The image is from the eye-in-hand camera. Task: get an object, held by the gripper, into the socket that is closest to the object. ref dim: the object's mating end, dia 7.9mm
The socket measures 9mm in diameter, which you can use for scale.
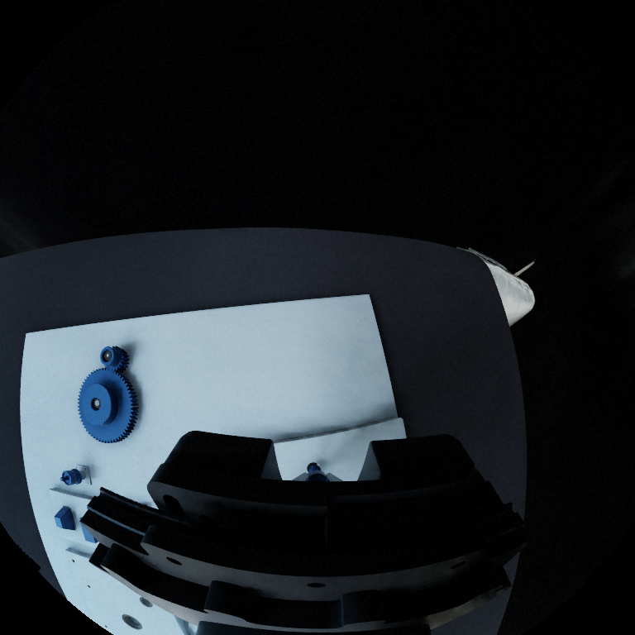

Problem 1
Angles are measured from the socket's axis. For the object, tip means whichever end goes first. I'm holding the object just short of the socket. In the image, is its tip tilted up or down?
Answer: Up
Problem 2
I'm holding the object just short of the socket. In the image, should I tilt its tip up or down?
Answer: Down
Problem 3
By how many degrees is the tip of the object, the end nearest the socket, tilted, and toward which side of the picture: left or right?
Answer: 5° to the right
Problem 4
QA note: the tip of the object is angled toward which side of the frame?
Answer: Right
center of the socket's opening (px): (313, 468)
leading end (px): (314, 470)
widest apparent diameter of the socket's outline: 13 px
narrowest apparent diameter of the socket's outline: 12 px
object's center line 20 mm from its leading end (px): (316, 478)
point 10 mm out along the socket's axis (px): (315, 471)
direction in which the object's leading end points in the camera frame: [-0.06, 0.29, 0.95]
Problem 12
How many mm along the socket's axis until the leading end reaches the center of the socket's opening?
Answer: Hard to tell when looking along the axis: roughly 2 to 22 mm. A side view would help.
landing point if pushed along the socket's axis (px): (313, 468)
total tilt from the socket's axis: 7 degrees
